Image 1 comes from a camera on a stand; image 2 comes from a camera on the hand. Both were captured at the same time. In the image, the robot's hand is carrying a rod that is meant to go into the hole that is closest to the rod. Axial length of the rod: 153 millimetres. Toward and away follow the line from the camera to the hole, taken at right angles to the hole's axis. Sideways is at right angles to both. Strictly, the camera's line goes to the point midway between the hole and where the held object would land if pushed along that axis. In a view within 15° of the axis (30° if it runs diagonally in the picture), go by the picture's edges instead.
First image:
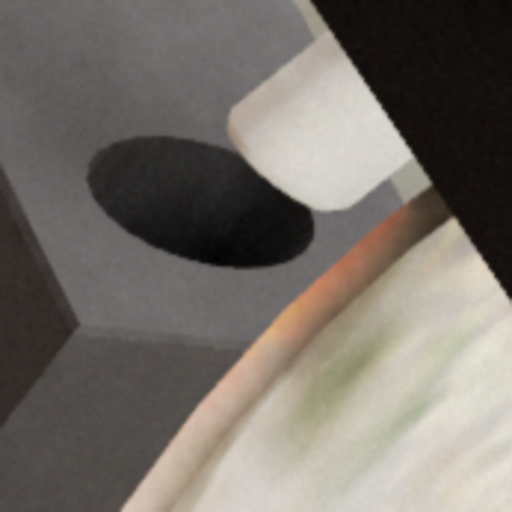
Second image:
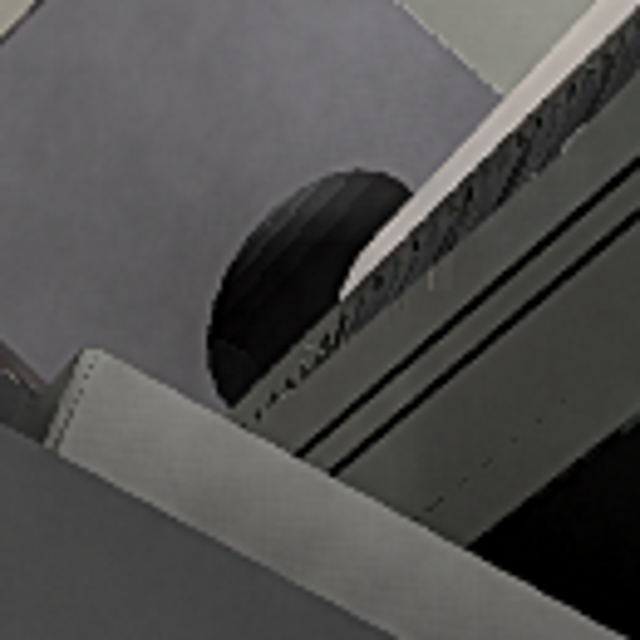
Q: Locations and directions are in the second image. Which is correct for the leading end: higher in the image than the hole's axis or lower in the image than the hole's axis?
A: Lower
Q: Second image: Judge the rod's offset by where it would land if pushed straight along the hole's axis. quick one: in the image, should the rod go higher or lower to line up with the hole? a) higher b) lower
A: a
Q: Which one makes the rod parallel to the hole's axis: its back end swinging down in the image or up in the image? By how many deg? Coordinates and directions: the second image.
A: Down, 15°
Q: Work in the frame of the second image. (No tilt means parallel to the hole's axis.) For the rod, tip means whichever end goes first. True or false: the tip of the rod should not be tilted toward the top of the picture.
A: False
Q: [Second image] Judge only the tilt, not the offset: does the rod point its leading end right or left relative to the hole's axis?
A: Left
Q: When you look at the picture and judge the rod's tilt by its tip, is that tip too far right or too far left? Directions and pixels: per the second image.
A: The tip is too far left.
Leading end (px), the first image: (281, 166)
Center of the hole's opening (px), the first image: (202, 202)
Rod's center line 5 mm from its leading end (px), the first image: (345, 115)
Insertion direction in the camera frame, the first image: [-0.51, 0.64, 0.57]
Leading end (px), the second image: (396, 300)
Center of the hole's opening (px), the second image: (320, 296)
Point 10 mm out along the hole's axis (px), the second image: (370, 243)
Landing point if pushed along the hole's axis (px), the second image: (362, 334)
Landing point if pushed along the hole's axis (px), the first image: (222, 241)
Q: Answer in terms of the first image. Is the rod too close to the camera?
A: Yes.
